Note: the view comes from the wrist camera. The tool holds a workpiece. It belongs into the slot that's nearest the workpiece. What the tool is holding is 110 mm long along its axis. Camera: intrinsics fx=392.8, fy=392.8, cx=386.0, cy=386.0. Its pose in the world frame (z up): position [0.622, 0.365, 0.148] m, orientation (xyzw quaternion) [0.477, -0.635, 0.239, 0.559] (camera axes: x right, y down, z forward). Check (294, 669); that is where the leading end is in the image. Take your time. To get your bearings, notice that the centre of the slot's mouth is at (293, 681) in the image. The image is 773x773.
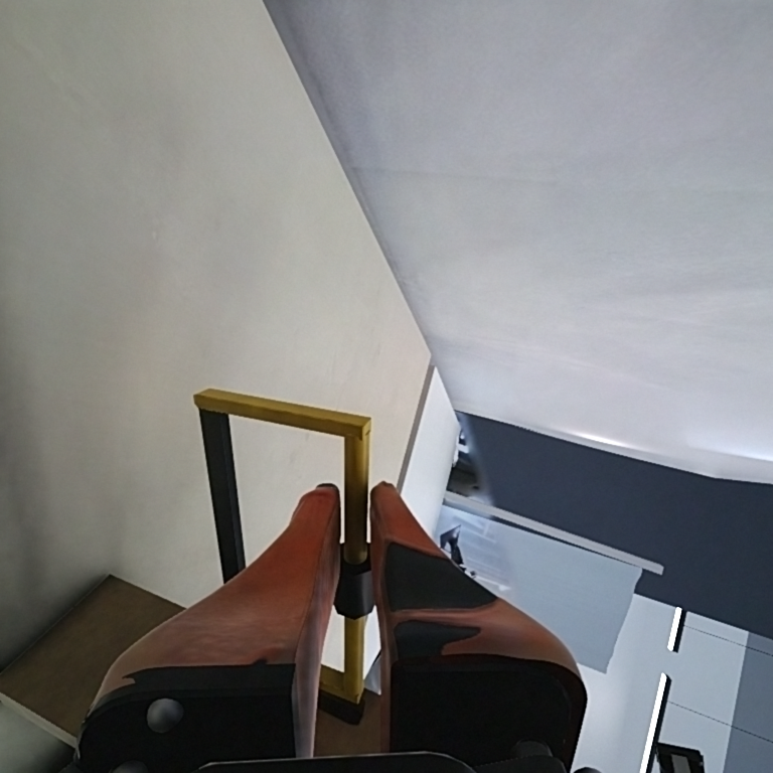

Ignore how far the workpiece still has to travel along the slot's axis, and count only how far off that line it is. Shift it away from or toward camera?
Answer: Toward
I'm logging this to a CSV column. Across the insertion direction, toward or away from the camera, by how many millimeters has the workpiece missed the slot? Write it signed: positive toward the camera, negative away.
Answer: -2.1
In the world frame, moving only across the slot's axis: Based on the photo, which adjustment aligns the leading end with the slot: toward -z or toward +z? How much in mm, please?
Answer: 0.7 mm +z
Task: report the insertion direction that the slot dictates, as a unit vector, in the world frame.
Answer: [-1.00, 0.00, 0.00]
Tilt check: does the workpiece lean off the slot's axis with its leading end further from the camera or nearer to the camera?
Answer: Nearer
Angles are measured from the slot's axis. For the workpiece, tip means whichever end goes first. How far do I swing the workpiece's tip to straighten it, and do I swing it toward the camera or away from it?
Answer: 8°, away from the camera
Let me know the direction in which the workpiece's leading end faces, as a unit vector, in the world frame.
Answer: [-0.99, 0.12, 0.09]
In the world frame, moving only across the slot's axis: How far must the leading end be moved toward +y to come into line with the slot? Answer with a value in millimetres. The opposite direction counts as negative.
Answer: +2.1
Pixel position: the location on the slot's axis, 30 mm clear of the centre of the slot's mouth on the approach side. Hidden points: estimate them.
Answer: (290, 636)
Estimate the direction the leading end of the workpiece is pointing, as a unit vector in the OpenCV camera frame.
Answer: [-0.04, 0.93, 0.35]
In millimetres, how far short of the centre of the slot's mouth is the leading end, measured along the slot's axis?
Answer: 4.1 mm
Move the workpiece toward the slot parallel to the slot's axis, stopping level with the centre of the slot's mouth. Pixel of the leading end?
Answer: (294, 674)
